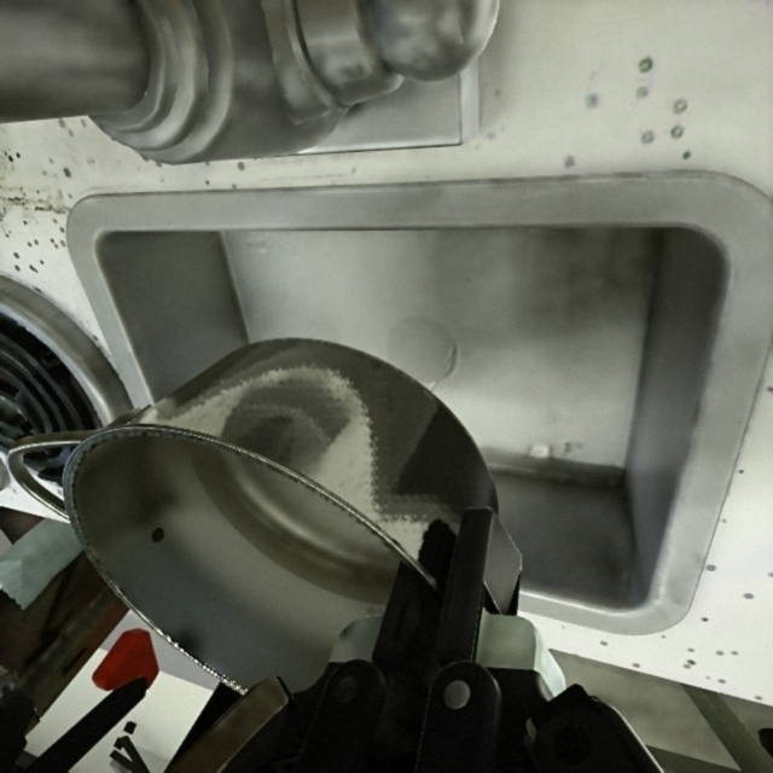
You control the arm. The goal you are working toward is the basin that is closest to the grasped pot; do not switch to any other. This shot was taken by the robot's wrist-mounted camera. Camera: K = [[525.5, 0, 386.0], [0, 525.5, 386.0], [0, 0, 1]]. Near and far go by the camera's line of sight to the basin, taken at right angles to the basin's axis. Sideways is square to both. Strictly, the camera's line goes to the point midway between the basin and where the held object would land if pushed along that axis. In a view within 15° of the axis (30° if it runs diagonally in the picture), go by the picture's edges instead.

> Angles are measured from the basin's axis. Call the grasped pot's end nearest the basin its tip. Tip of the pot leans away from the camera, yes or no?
No

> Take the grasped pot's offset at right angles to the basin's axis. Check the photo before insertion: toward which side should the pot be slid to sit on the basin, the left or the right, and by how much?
The left, 1.2 mm

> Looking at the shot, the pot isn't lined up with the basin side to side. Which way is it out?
Right

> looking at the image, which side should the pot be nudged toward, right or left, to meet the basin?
left
